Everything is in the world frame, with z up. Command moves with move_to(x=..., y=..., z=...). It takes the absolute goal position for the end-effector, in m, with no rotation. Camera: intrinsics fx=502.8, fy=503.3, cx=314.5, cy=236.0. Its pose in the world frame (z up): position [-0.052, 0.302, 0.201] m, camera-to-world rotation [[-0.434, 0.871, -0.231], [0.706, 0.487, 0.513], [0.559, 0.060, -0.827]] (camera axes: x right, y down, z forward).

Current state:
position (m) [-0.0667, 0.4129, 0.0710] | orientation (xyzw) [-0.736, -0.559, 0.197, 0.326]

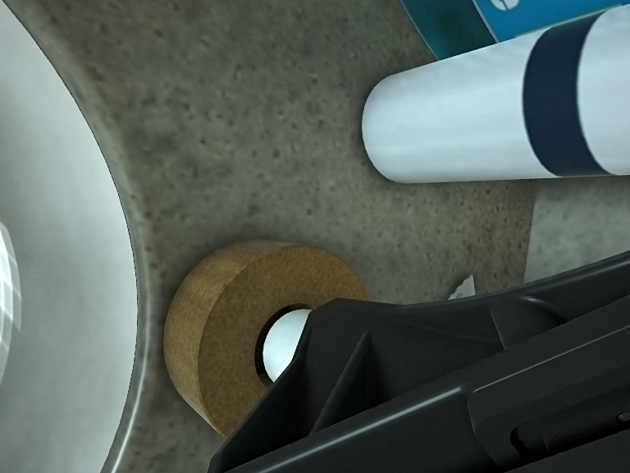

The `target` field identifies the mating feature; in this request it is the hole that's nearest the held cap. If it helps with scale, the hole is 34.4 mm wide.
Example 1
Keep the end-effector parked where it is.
move_to(x=-0.0667, y=0.4129, z=0.0710)
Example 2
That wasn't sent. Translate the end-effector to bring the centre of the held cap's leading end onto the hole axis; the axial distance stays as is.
move_to(x=-0.0662, y=0.4135, z=0.0710)
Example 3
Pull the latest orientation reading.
[-0.736, -0.559, 0.197, 0.326]
